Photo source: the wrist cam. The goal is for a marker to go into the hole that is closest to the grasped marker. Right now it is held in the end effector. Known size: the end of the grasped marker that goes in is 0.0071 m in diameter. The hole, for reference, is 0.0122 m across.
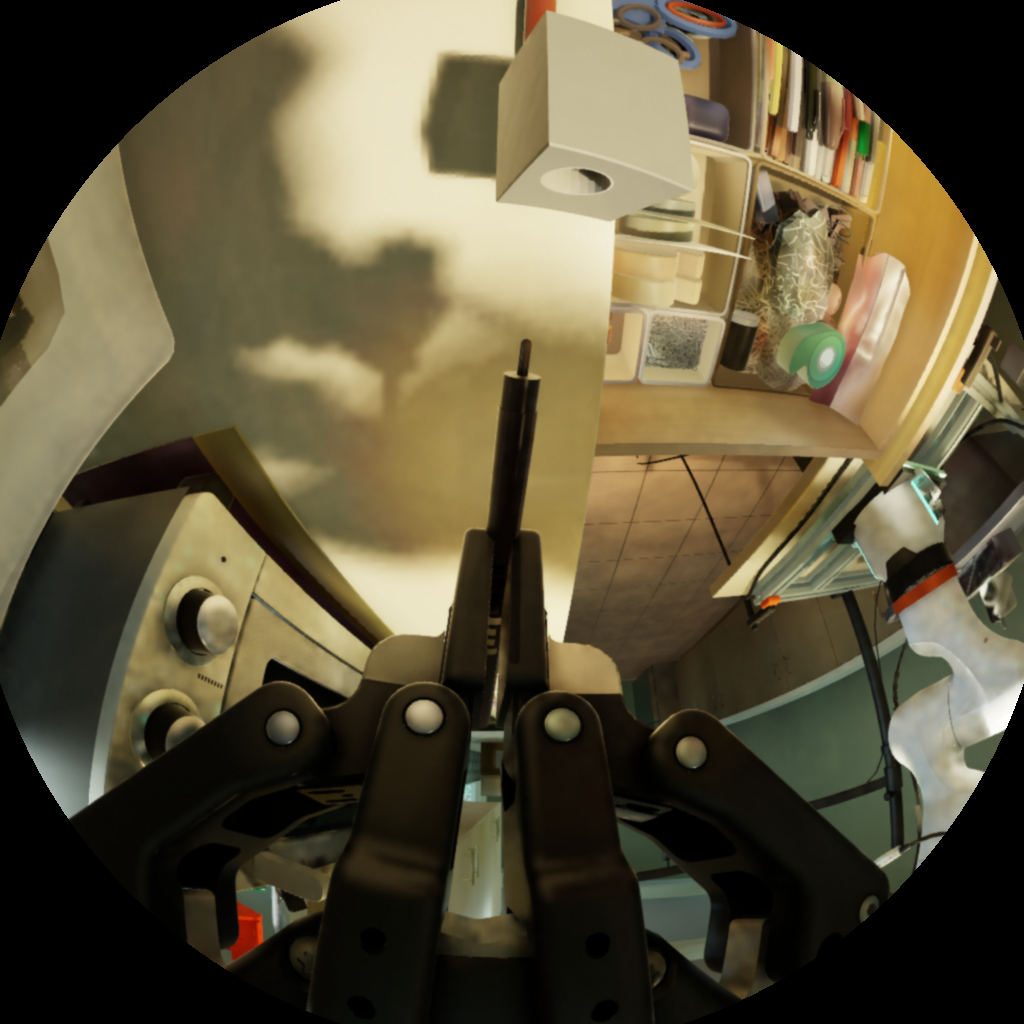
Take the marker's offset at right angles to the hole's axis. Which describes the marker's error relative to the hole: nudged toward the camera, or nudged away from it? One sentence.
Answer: It's nudged toward the camera.

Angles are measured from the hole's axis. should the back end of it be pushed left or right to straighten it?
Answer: right

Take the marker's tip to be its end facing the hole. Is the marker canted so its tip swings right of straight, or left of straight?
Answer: Right

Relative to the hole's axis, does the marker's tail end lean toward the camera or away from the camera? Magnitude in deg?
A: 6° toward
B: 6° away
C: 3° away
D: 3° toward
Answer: B

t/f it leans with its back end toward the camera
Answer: false

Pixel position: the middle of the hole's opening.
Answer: (577, 182)

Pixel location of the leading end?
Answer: (526, 338)

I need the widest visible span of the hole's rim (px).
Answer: 68 px

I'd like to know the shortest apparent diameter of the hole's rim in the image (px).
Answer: 25 px

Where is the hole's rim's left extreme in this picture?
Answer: (542, 180)

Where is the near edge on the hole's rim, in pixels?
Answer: (579, 168)

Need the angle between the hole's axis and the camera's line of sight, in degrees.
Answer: 65°

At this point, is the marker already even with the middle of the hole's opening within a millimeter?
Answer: No

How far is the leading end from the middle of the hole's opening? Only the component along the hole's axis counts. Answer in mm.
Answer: 31 mm

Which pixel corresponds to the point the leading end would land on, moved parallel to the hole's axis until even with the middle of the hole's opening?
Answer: (529, 169)

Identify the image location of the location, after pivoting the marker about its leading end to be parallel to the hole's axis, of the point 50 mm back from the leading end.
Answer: (520, 587)
